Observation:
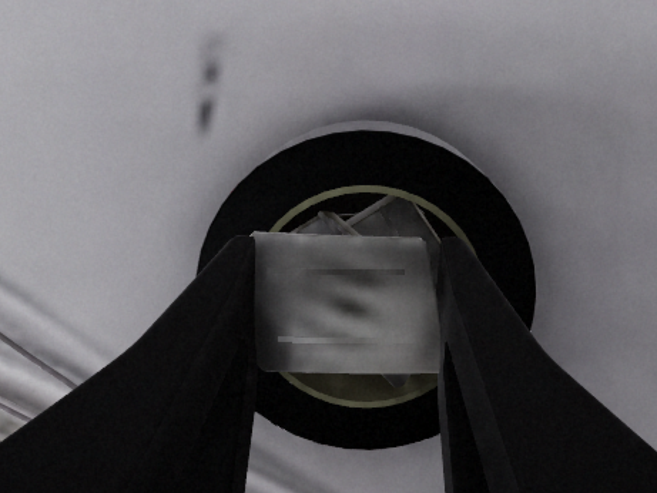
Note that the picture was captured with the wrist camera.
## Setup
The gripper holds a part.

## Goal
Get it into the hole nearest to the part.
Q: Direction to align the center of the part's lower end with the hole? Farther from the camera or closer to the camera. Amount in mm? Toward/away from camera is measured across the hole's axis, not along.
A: farther, 2.9 mm
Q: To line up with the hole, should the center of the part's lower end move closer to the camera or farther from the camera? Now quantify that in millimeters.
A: farther, 2.9 mm
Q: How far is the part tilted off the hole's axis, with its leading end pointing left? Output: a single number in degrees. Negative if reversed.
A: -1
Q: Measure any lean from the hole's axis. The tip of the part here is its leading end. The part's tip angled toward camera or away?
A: away
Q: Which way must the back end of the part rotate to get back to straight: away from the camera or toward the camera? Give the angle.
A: Away from the camera, 13°
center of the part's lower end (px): (349, 299)
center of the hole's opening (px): (365, 302)
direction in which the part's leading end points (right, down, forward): [0.03, 0.23, 0.97]
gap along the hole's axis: 7.7 mm
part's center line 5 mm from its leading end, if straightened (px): (348, 309)
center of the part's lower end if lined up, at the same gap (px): (365, 317)
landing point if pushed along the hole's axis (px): (350, 284)
